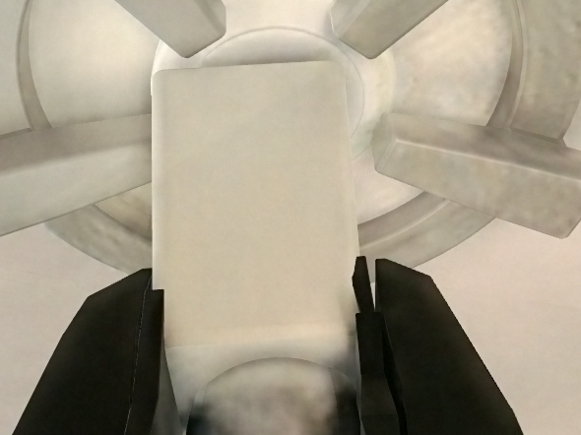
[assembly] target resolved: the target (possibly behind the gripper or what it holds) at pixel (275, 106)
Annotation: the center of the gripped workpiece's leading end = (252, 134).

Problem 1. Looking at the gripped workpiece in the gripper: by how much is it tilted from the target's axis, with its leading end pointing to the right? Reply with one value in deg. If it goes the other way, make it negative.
-1
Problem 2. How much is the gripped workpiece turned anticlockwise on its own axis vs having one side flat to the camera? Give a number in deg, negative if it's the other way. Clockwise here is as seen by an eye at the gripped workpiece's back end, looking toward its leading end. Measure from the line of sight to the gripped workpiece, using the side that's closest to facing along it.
1
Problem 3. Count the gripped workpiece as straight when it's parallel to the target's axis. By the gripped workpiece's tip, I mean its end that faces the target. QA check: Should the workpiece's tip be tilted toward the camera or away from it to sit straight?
The tip should be tilted 4° away from the camera.
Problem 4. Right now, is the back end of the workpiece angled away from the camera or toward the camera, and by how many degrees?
Away from the camera, 4 degrees
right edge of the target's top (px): (366, 102)
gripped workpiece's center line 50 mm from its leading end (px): (262, 357)
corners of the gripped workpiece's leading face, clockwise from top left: (150, 68), (344, 57), (340, 190), (172, 200)
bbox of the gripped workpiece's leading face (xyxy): [150, 57, 344, 200]
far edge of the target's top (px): (278, 174)
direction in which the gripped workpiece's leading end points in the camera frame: [-0.07, -0.69, 0.72]
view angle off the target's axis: 37 degrees
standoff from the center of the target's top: 8.8 mm
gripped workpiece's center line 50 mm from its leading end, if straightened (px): (257, 342)
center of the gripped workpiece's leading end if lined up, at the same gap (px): (277, 133)
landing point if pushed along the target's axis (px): (251, 106)
